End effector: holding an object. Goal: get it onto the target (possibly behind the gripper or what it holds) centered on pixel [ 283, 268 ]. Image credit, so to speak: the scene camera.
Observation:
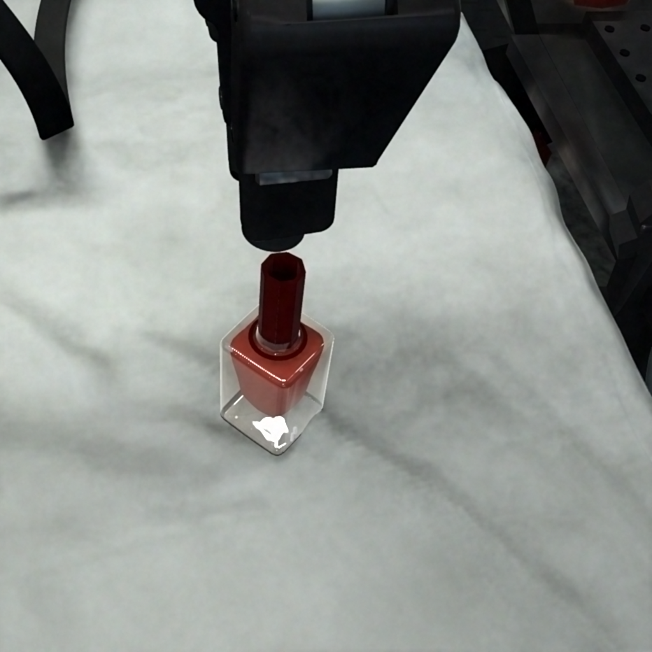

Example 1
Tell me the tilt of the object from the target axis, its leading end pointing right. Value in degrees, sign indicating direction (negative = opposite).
-1
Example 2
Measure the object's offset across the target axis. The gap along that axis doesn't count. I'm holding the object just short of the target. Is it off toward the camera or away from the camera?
It's off toward the camera.
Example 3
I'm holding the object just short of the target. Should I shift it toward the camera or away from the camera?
I should shift it away from the camera.
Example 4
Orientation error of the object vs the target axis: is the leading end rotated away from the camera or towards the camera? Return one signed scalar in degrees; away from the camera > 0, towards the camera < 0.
0
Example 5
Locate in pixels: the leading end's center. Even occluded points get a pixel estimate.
[273, 229]
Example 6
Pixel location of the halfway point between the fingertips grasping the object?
[281, 196]
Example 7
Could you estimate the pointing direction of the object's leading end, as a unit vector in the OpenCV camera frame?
[-0.11, 0.60, 0.79]
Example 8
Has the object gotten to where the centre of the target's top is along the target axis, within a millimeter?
No
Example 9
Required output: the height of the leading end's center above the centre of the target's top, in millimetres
16
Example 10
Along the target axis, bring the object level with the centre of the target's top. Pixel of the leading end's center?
[270, 269]
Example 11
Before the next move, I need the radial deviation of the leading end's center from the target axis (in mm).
4
